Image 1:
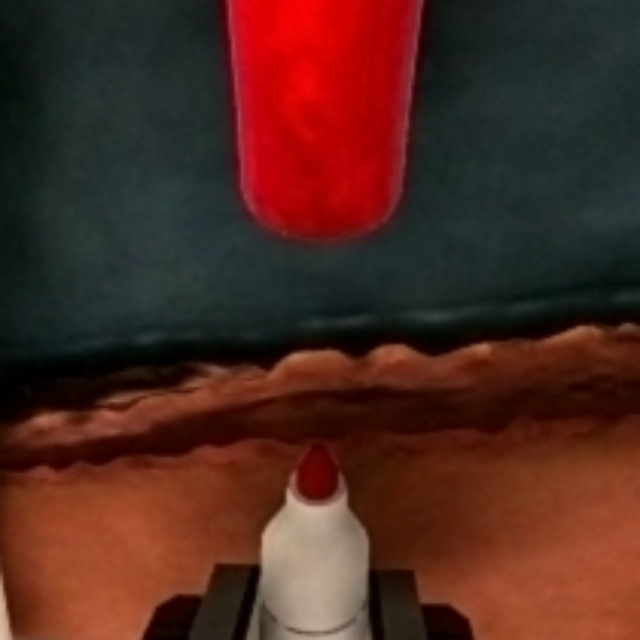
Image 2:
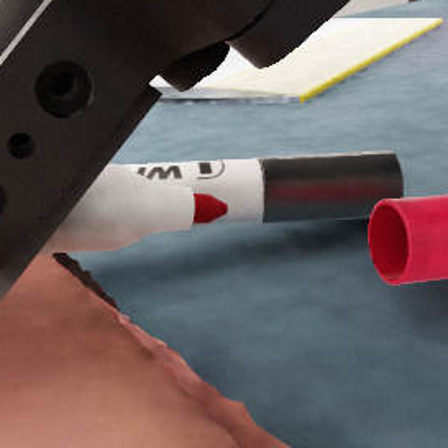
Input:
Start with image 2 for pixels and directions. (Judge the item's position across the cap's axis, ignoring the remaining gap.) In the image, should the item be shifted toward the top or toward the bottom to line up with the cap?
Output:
Toward the bottom

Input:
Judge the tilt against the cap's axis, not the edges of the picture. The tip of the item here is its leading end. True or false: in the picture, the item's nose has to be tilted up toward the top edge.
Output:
True

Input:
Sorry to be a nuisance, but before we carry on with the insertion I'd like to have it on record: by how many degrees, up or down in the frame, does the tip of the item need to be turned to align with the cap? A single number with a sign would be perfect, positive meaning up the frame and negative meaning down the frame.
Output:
+5°

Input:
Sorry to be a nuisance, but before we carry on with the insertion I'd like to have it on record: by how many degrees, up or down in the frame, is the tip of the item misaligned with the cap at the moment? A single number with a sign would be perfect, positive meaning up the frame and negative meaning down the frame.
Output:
-5°

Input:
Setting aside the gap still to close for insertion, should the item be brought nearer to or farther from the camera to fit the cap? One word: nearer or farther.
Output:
farther

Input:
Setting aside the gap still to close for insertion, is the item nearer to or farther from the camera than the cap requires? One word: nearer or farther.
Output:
nearer

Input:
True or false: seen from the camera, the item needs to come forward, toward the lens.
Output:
False
